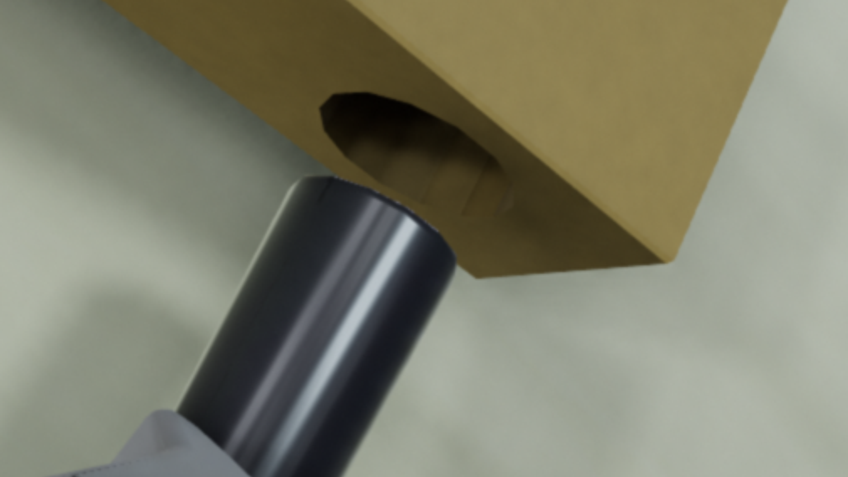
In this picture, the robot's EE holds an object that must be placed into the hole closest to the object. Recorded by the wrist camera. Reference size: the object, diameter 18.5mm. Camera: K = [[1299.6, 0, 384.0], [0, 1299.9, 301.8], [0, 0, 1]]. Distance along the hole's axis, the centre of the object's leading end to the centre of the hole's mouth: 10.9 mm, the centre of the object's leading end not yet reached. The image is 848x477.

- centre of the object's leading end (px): [376, 226]
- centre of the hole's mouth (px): [416, 157]
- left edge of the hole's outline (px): [319, 107]
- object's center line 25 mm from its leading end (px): [256, 449]
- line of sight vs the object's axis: 71 degrees
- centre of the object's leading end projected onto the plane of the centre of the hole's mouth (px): [423, 135]
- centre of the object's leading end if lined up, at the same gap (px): [370, 244]

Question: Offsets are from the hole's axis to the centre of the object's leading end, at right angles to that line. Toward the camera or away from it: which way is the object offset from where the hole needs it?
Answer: Toward

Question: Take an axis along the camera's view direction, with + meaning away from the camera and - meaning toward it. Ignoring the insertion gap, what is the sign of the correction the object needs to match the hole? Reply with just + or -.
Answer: +

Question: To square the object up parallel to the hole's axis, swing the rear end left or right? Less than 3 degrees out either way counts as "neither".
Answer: neither

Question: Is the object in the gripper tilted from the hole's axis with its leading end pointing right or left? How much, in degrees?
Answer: right, 1 degree
